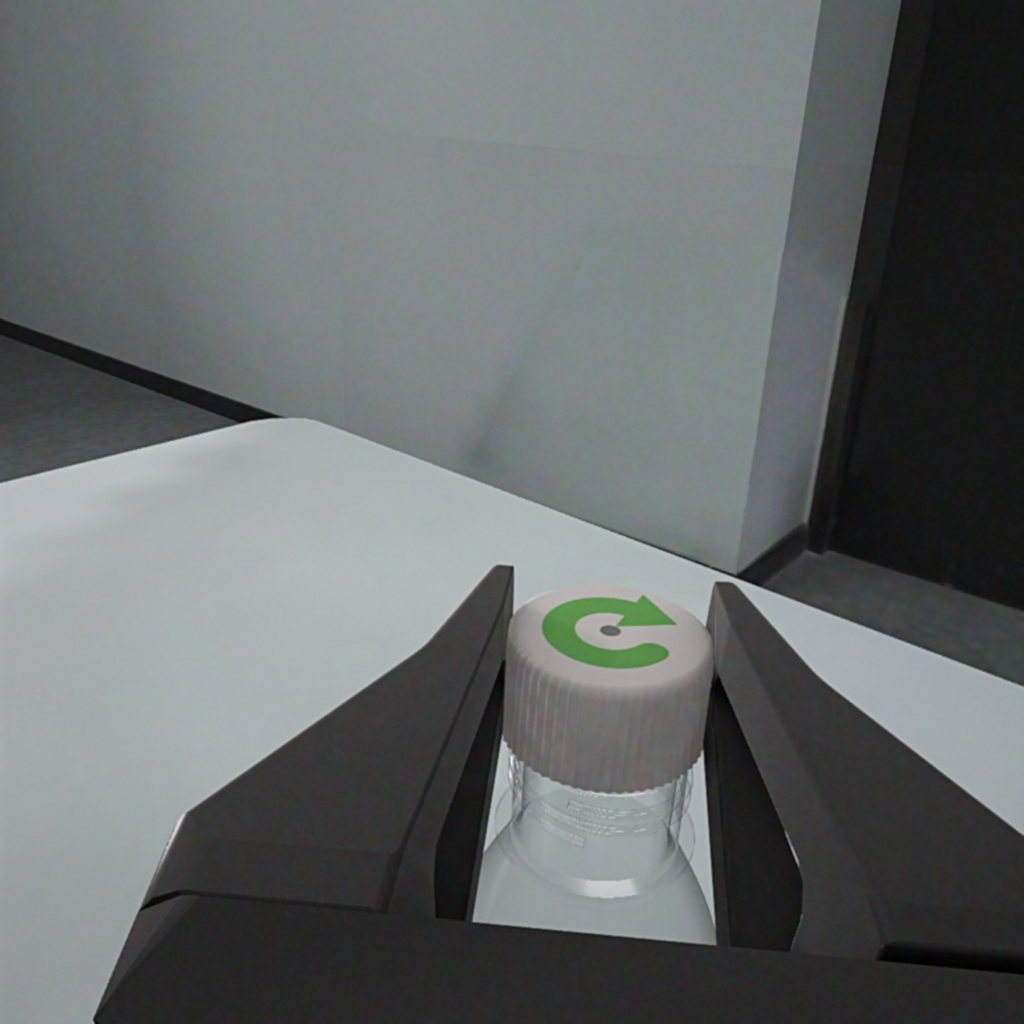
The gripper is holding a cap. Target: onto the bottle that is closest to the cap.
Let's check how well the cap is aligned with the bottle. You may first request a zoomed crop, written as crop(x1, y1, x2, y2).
crop(450, 580, 780, 910)
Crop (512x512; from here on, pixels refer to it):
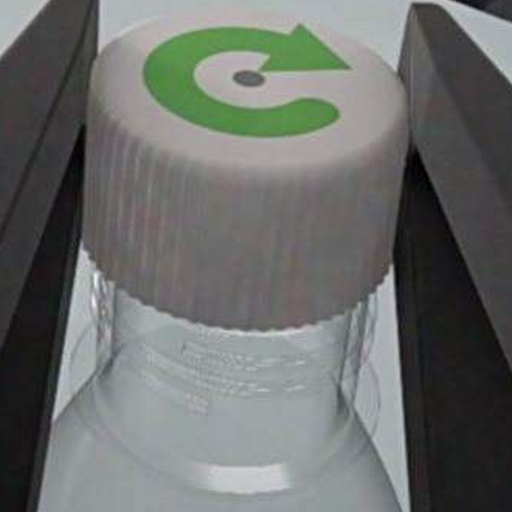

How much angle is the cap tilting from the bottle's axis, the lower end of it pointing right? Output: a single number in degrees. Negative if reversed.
-0.3

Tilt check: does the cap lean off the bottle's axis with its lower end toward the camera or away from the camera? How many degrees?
Away, 0.4°

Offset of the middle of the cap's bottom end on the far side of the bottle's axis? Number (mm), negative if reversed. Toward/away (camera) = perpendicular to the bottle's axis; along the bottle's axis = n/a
-2

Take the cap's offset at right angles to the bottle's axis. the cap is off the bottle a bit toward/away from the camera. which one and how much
toward, 2 mm
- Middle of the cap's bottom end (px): [234, 226]
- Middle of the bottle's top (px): [236, 248]
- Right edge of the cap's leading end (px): [394, 245]
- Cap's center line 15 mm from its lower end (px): [247, 96]
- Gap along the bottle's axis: 4 mm
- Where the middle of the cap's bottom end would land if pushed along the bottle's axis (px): [231, 257]
